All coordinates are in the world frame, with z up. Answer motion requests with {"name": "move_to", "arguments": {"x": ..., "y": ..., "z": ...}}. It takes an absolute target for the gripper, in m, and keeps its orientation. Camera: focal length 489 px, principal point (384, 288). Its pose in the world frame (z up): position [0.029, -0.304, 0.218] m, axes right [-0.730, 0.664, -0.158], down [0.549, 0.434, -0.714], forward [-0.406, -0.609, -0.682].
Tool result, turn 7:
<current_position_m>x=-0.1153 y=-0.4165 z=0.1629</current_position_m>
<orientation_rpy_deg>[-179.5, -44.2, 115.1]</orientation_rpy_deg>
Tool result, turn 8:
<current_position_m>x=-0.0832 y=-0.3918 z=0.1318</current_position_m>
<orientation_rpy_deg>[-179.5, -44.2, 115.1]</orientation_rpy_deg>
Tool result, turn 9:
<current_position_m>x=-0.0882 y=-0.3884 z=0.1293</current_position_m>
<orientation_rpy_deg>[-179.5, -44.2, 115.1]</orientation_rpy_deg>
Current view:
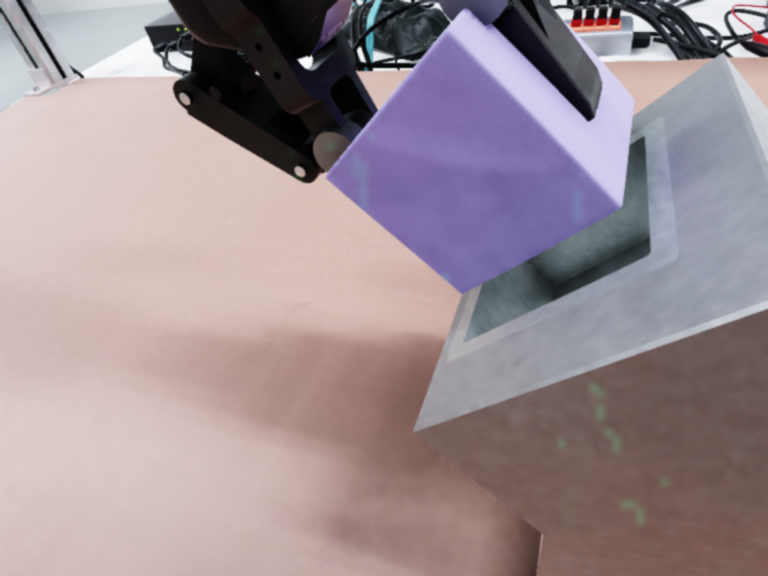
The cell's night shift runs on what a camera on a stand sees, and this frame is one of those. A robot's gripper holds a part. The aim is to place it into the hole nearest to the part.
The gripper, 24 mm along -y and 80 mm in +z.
{"name": "move_to", "arguments": {"x": -0.0882, "y": -0.4124, "z": 0.2093}}
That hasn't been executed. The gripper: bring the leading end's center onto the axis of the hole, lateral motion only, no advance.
{"name": "move_to", "arguments": {"x": -0.0760, "y": -0.3830, "z": 0.1292}}
